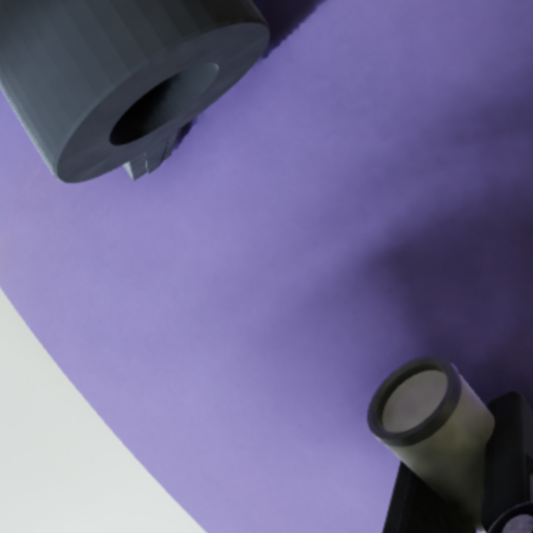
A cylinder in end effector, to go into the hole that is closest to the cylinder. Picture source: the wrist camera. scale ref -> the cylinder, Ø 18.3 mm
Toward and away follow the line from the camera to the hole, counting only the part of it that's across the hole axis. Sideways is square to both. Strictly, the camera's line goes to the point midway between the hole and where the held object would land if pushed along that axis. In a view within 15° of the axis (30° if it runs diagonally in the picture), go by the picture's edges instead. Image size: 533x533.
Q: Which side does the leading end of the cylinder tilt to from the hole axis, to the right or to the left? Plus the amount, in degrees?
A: Left, 6.1 deg

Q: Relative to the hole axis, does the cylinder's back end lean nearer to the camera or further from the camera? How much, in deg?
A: Further, 15.2 deg

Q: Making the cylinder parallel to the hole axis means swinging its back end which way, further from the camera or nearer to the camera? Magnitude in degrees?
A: Nearer, 15.2 deg

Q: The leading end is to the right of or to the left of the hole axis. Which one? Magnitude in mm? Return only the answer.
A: Right, 5.4 mm
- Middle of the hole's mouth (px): (164, 104)
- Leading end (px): (408, 394)
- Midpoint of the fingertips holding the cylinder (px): (482, 448)
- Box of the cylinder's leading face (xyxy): [365, 353, 455, 439]
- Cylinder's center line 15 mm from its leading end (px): (452, 442)
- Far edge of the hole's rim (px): (174, 117)

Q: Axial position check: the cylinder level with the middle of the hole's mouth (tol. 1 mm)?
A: No
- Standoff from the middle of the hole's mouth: 62.3 mm
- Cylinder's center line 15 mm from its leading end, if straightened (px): (454, 457)
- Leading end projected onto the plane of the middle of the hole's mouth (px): (193, 84)
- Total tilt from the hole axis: 16.3 deg
